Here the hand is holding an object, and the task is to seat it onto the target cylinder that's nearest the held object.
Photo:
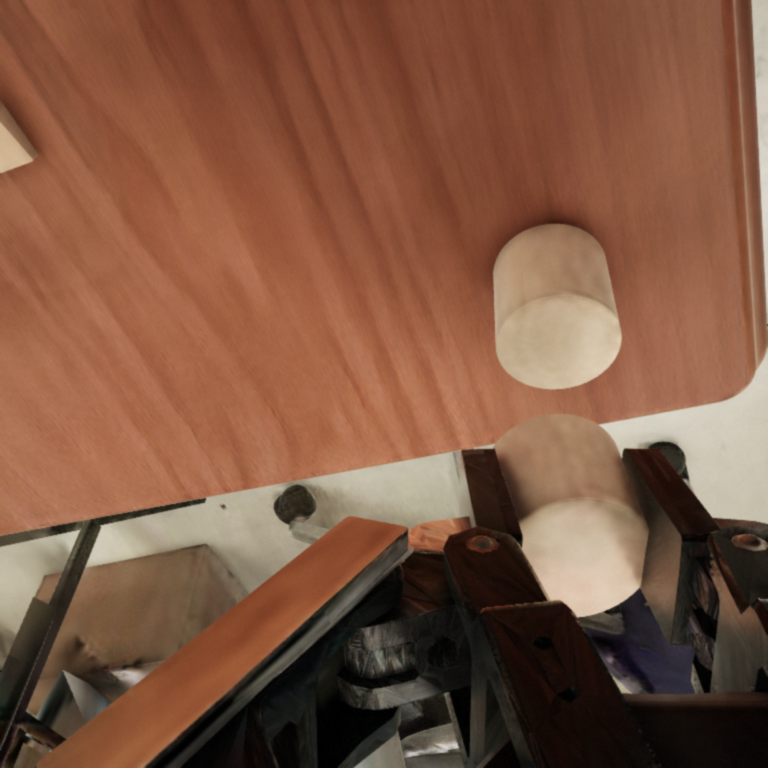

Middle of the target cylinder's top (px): [558, 345]
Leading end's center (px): [551, 469]
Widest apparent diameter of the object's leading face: 137 px
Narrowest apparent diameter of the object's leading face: 108 px
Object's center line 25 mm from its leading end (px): [574, 546]
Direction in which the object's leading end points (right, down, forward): [0.01, -0.48, 0.87]
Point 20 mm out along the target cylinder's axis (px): [566, 405]
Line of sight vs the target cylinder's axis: 40.5 deg
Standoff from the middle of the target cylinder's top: 29 mm
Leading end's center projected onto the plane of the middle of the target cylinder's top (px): [541, 378]
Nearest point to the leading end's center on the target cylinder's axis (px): [570, 436]
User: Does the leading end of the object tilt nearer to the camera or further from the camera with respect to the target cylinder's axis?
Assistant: Further
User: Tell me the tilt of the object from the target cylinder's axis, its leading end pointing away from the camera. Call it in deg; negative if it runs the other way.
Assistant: 12.8
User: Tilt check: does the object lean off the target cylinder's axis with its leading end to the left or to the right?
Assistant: Left
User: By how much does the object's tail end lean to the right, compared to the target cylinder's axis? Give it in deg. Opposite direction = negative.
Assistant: 6.0
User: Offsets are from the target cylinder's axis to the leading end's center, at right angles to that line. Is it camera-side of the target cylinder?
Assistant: No.
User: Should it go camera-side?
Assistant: Yes.
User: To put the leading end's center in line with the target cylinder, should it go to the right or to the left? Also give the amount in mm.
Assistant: Right, 5 mm
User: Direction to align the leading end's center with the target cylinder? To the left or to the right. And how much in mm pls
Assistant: Right, 5 mm
